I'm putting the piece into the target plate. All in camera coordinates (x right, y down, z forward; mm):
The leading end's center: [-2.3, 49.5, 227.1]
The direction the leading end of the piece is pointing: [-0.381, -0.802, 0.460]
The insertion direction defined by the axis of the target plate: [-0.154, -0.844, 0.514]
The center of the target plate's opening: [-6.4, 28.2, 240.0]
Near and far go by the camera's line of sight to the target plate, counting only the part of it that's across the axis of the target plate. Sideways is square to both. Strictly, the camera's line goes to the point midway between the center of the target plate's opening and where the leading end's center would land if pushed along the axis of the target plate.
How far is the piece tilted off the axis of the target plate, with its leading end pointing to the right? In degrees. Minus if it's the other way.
-13
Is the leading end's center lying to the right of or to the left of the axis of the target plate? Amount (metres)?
0.000 m
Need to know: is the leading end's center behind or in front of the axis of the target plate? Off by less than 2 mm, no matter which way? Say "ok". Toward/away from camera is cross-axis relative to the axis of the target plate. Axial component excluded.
ok
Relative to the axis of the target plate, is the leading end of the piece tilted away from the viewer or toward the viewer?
Toward
